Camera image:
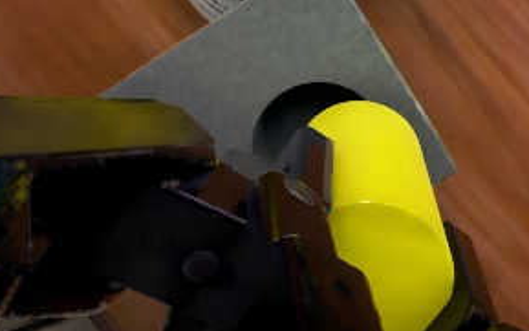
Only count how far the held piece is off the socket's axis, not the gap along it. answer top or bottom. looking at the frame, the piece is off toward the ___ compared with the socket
bottom
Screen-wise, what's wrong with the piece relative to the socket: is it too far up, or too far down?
It's too far down on the screen.
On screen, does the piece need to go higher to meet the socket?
Yes
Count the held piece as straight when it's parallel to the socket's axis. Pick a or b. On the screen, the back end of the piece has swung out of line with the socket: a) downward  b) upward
a
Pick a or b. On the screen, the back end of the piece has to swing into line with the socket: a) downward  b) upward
b
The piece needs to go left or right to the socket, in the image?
Left
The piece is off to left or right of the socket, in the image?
Right
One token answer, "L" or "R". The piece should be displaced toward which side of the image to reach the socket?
L
